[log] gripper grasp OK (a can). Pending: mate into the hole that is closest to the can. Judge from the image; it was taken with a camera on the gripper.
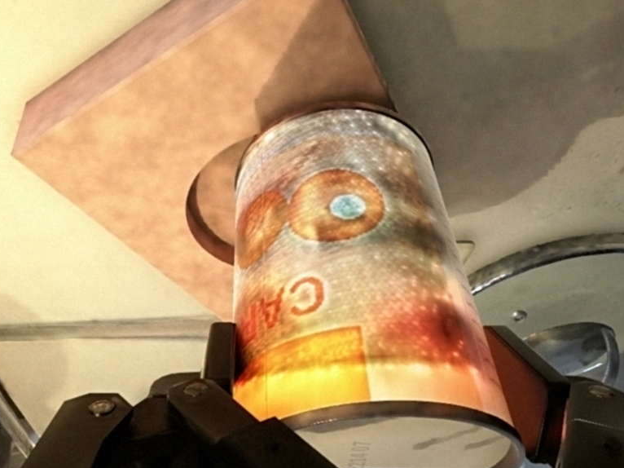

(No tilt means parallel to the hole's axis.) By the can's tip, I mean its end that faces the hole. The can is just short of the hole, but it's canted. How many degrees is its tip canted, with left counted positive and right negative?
-5°
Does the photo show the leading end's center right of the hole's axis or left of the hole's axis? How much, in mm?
right, 20.7 mm
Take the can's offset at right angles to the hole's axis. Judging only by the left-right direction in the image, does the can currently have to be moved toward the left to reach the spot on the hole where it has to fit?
Yes
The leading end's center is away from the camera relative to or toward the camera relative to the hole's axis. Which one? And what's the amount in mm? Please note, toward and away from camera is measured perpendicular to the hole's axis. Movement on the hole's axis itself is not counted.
toward, 11.6 mm
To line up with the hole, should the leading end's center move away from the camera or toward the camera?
away
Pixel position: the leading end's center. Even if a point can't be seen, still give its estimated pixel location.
(332, 186)
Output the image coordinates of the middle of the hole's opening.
(283, 210)
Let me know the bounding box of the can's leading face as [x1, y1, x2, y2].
[234, 101, 431, 249]
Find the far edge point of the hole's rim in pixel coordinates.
(299, 268)
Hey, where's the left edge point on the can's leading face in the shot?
(237, 202)
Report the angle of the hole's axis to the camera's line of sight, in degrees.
45°
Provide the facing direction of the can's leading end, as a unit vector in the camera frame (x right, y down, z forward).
[-0.01, -0.78, 0.62]
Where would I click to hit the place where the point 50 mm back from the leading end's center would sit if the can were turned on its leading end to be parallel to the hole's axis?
(359, 289)
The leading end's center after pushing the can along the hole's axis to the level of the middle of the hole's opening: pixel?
(329, 177)
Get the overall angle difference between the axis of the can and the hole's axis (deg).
5°
